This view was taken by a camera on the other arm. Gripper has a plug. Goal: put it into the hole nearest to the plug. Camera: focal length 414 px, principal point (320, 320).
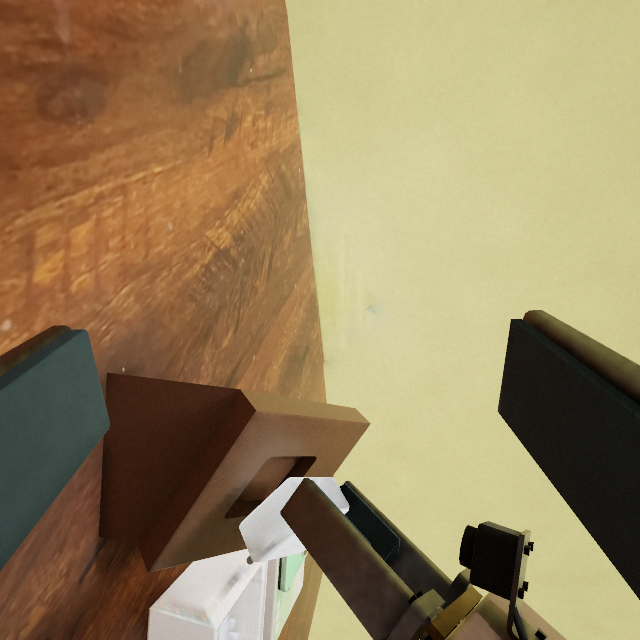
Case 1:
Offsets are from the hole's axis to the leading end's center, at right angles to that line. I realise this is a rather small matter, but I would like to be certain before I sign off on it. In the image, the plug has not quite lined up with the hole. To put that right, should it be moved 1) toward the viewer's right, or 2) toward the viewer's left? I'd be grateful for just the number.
2
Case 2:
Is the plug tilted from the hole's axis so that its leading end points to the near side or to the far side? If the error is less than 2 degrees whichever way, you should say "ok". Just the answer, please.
Near side
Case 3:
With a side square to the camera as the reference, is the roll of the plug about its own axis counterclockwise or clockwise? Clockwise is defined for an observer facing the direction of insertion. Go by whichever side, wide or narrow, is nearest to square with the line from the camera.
Counterclockwise
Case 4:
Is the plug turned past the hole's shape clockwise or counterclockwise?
clockwise
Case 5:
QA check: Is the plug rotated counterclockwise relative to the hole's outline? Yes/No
No
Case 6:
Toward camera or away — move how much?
4.6 mm away from the camera.
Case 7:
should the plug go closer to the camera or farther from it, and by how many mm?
farther from the camera, 4.6 mm
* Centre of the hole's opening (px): (273, 486)
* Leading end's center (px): (287, 499)
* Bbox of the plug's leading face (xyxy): [236, 475, 333, 525]
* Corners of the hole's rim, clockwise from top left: (265, 456), (318, 456), (279, 510), (222, 519)
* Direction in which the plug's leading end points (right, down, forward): [-0.50, -0.62, 0.60]
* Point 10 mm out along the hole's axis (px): (282, 499)
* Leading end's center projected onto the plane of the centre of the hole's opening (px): (274, 480)
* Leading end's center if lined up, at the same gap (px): (286, 504)
